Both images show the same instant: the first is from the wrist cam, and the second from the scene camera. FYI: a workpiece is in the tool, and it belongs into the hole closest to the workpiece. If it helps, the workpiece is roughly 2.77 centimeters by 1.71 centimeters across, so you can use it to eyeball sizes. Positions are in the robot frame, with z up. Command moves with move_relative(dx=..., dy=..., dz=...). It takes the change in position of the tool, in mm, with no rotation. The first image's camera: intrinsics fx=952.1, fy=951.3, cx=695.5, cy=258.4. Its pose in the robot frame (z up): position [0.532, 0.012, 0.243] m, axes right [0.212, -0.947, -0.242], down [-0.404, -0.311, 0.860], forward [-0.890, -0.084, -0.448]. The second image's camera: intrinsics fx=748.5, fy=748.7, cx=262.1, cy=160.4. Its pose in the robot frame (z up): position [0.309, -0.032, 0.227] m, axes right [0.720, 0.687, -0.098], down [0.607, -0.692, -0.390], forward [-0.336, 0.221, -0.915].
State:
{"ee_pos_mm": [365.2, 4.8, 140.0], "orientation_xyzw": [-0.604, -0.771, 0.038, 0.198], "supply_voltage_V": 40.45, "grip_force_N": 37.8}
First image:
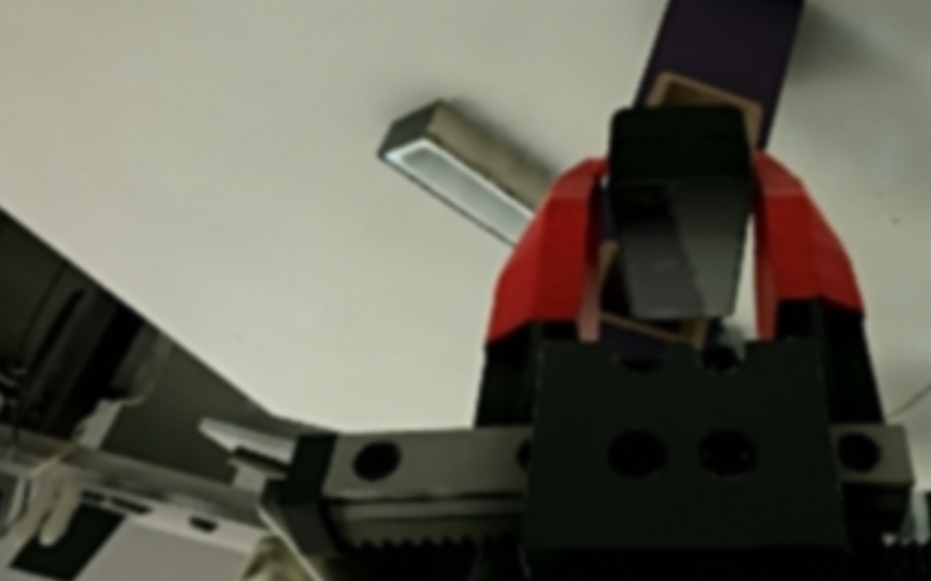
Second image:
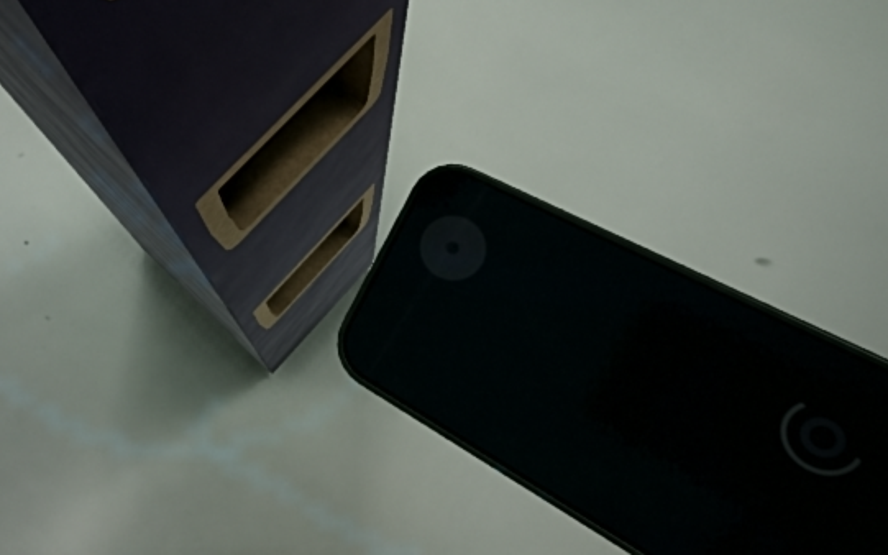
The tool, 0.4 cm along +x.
move_relative(dx=4.0, dy=0.0, dz=0.0)
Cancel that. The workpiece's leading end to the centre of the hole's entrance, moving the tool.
move_relative(dx=-21.5, dy=6.8, dz=-6.0)
